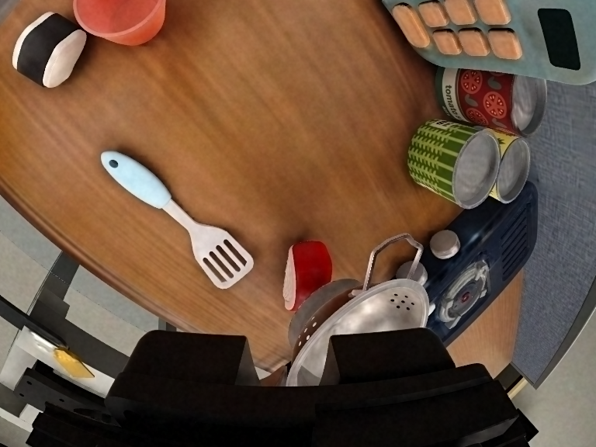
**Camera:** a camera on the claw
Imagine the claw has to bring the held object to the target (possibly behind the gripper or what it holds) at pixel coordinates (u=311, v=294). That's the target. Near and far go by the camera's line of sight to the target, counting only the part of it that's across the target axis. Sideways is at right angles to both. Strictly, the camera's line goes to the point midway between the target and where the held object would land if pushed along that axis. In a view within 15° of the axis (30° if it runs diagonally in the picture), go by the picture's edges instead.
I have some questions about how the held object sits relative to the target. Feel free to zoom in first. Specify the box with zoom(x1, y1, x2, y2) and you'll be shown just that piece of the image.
zoom(260, 240, 410, 390)
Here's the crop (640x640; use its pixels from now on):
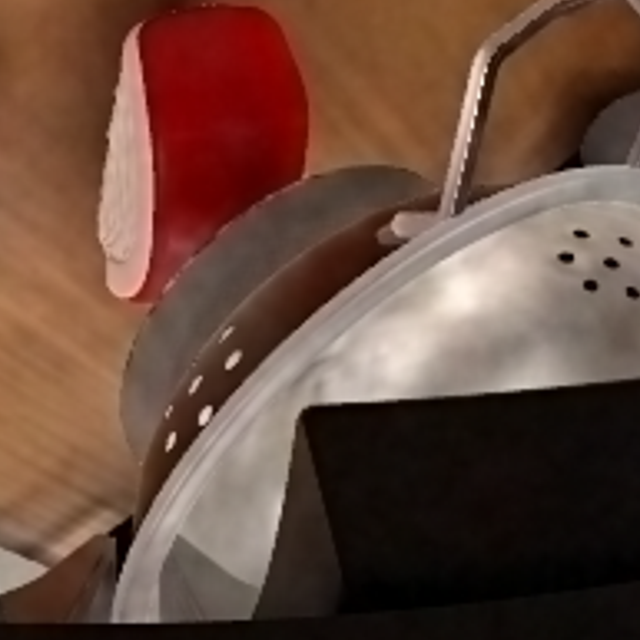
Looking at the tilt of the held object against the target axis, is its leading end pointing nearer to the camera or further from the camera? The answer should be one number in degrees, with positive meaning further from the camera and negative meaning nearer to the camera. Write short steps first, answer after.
Leading end at [301, 338]
10 mm back along its center line: [339, 377]
If it were straight, that would be at [330, 384]
The difference has a component of 0.6 px nearer to the camera
At about 3.92 px/mm, that's 0.6 / 3.92 = 0.2 mm
Its rear end leans asin(0.2 / 10) = 1° that way, so its leading end points further from the camera
Answer: 1
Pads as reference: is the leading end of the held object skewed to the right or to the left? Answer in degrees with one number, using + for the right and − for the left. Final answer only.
-26
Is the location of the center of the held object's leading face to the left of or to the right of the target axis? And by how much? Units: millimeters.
2.3 mm right
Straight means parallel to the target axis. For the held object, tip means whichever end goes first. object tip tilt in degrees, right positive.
-9
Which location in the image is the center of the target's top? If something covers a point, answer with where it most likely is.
[219, 231]
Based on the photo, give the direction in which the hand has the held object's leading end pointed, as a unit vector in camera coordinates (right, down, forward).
[-0.46, -0.33, 0.82]
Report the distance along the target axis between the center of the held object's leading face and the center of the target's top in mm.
28.4 mm
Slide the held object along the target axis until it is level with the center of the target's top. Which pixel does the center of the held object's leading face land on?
[230, 222]
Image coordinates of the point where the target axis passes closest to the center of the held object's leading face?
[288, 347]
